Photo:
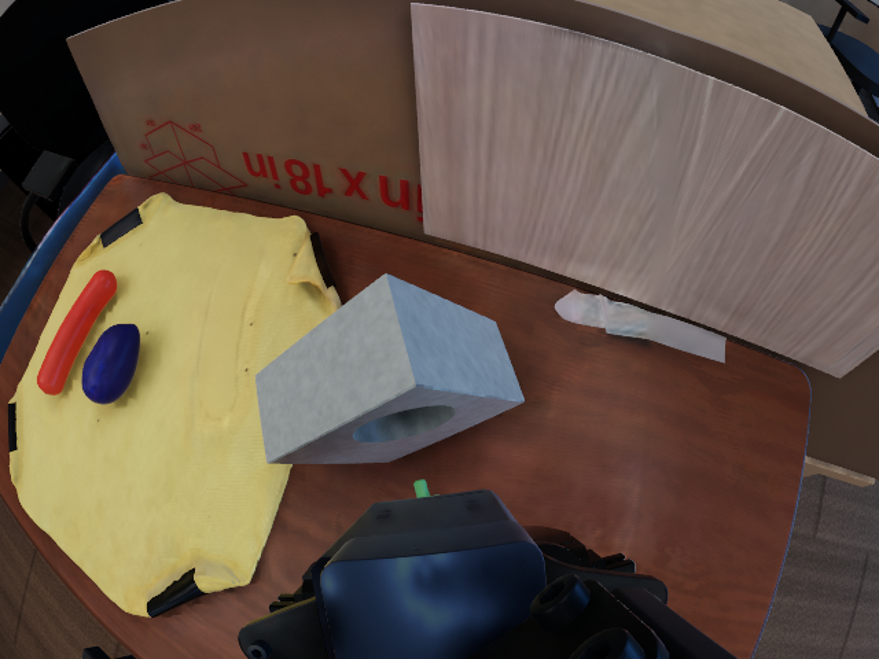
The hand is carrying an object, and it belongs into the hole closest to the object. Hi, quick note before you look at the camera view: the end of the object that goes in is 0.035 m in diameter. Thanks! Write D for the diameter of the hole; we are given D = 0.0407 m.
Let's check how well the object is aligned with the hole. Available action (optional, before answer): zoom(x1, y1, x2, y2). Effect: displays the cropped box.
zoom(270, 300, 500, 530)
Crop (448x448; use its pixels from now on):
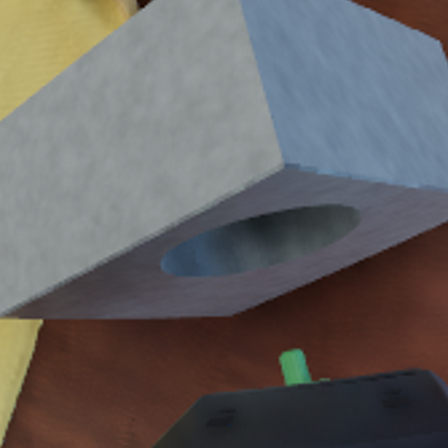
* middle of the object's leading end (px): x=290, y=351
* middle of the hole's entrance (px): x=261, y=244
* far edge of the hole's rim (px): x=267, y=266
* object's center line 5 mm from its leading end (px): x=297, y=377
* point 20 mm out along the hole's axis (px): x=288, y=342
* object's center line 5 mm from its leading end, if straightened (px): x=297, y=378
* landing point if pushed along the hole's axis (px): x=258, y=233

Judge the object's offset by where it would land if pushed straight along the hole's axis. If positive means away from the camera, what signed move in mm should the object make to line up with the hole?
+9 mm

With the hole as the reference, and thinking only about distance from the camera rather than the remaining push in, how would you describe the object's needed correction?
Further from the camera

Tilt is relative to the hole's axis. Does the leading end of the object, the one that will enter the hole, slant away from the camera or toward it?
away

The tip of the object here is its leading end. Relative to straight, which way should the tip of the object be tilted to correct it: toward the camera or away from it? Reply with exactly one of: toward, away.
toward
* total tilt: 6°
